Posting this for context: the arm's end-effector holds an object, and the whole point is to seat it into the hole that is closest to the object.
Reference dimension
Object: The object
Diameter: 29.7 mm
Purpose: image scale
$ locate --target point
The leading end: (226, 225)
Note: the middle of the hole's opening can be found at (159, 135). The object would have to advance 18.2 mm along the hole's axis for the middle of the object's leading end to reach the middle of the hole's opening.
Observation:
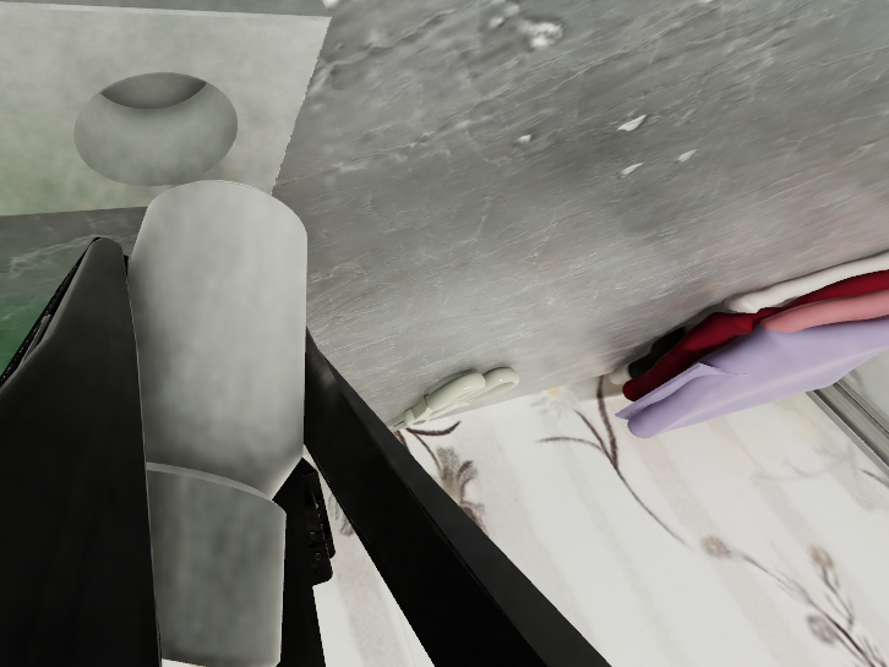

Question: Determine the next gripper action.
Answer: Tilt the object's tail end 19° right and 3° to the far side, pivoting on its leading end. Shift the object 10 mm left and 8 mm to the near side. Then slide it straight in.
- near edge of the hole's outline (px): (145, 73)
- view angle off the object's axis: 56°
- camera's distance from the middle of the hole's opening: 9.3 cm
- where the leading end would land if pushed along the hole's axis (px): (211, 152)
